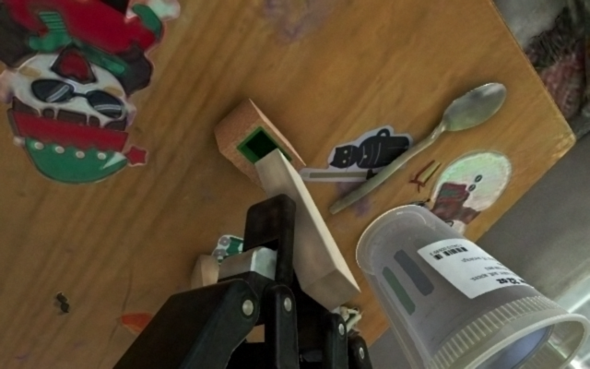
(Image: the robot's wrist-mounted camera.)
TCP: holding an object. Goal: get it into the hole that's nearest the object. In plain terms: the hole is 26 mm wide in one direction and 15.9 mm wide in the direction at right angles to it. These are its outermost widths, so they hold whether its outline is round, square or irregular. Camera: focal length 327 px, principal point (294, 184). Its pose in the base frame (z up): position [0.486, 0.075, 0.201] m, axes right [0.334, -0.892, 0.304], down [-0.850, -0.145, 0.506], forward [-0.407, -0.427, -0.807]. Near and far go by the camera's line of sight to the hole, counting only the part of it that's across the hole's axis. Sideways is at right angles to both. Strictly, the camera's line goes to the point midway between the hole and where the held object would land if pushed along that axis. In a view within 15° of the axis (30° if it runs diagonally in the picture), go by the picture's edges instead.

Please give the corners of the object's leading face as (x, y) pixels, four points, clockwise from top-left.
(253, 163), (277, 146), (300, 175), (278, 190)

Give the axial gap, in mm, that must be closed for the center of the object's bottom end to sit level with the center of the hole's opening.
21.0 mm

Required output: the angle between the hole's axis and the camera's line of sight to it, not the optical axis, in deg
29.0°

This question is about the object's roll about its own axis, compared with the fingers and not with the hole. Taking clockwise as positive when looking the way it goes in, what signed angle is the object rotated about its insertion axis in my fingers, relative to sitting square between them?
5.7°

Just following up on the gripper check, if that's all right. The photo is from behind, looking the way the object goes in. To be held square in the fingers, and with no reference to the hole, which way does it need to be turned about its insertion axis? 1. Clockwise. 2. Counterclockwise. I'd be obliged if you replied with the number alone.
2

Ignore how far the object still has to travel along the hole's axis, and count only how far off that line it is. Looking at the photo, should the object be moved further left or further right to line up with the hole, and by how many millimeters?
Further left, 1.9 mm

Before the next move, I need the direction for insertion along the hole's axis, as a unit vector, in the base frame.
[0.00, 0.00, -1.00]

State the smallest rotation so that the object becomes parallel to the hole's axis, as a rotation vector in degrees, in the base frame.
[-3, 7, 0]

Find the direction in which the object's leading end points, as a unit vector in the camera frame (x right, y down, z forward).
[-0.30, -0.62, 0.73]

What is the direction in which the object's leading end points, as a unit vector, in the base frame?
[0.13, 0.05, -0.99]

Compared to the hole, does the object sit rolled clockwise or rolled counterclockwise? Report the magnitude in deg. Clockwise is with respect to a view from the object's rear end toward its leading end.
Clockwise, 5.3°

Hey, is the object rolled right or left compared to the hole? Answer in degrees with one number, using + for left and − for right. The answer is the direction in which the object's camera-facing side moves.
-5.3

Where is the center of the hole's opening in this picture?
(265, 153)

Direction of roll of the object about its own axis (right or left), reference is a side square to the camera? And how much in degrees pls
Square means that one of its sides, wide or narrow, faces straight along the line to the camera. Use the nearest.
Left, 12.4°

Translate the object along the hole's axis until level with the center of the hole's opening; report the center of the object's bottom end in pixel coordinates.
(268, 152)

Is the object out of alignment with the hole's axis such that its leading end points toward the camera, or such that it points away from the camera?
Toward

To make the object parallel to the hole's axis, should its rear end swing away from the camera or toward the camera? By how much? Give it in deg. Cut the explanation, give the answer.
Toward, 7.4°

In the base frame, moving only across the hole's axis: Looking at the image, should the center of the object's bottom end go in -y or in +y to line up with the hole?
+y

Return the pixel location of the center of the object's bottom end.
(277, 169)

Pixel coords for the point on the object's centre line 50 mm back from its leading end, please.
(309, 239)

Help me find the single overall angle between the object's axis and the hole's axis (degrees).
7.9°
